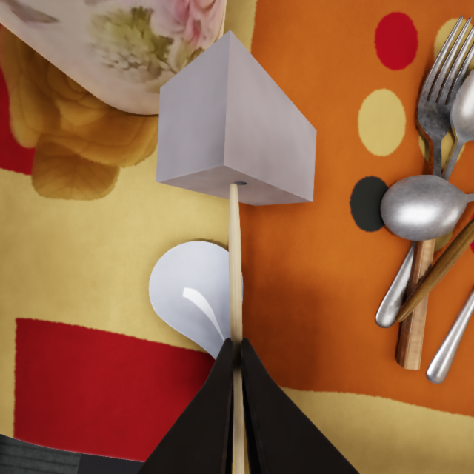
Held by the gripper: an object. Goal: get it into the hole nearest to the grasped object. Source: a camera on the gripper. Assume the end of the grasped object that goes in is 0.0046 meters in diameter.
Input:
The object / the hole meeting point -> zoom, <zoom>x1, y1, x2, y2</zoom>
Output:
<zoom>190, 160, 290, 260</zoom>
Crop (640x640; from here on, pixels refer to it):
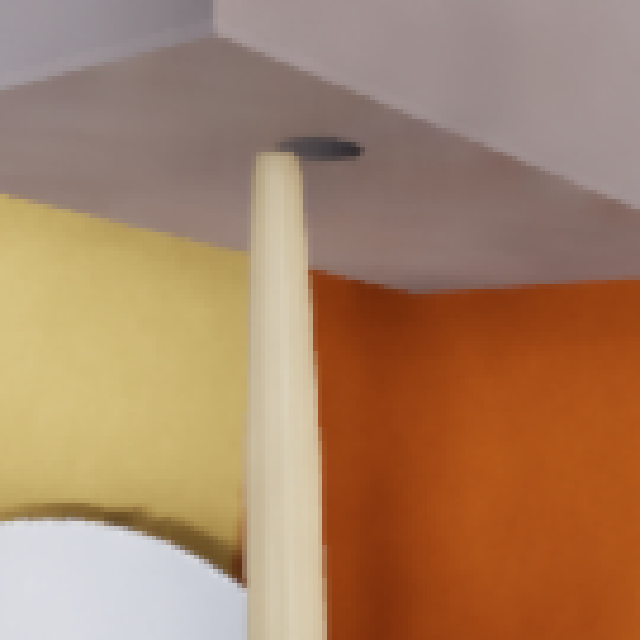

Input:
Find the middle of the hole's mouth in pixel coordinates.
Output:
x=319, y=149

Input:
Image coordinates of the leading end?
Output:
x=275, y=151

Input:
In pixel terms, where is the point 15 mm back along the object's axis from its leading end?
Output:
x=281, y=406

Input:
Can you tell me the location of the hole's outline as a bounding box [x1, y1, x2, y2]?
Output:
[275, 137, 363, 160]

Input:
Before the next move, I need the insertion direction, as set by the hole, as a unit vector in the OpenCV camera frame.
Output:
[0.05, -1.00, -0.01]

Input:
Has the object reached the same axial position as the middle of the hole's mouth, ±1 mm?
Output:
yes

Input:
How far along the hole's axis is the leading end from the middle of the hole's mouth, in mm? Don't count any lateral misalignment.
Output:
0.8 mm

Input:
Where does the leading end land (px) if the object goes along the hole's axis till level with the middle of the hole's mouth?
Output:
x=276, y=137

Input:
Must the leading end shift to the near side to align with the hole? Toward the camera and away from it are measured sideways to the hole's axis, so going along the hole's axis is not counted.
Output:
no

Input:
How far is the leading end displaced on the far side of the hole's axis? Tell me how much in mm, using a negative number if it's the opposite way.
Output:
-2.1

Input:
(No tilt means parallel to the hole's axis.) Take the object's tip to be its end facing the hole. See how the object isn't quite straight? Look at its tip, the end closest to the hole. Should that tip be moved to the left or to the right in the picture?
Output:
Right

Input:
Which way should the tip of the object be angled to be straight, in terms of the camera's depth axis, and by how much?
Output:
Away from the camera, 15°

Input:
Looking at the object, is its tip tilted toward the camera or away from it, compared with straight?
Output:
toward
